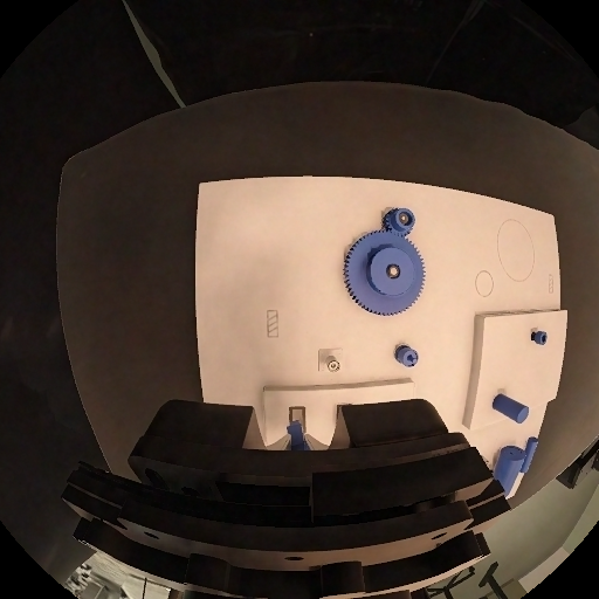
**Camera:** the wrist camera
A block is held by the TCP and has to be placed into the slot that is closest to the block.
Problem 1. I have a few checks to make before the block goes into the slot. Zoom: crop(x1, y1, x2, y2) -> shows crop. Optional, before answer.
crop(240, 370, 360, 490)
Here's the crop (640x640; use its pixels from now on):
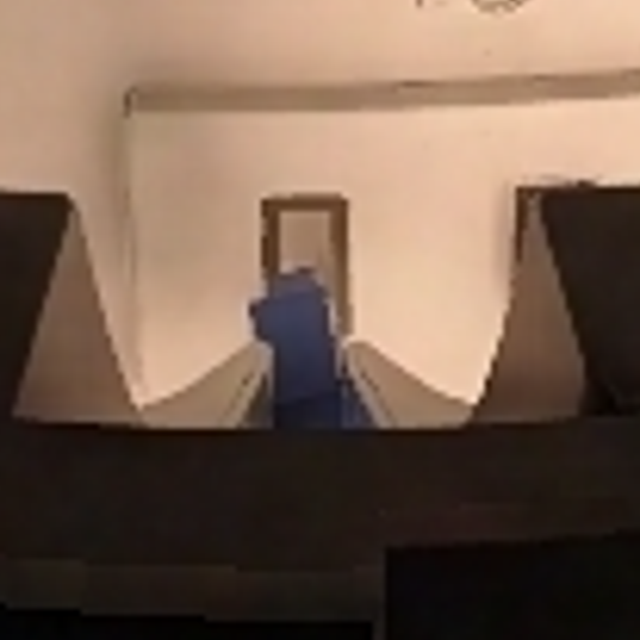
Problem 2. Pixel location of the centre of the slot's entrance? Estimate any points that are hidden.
[306, 270]
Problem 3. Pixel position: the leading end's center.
[307, 331]
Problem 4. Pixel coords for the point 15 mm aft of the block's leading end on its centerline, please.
[309, 386]
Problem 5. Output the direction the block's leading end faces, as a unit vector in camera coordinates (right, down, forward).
[-0.02, 0.04, 1.00]
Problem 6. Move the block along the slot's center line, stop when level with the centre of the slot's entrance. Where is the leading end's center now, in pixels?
[306, 260]
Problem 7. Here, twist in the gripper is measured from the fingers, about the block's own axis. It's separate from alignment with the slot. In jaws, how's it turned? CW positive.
-14°
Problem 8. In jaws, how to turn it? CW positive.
+14°
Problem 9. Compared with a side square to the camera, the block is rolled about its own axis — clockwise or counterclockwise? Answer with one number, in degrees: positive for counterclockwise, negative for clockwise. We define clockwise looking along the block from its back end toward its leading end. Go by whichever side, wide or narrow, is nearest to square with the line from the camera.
+13
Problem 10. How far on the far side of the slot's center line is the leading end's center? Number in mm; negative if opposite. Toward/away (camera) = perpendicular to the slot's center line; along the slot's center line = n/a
-1.7
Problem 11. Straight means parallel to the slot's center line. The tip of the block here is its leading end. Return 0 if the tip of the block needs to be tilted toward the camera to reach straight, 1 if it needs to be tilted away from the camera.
0
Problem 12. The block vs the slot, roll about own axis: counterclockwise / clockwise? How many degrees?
13° counterclockwise
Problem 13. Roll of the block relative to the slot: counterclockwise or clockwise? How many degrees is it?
13° counterclockwise
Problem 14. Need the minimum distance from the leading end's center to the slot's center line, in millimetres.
1.7
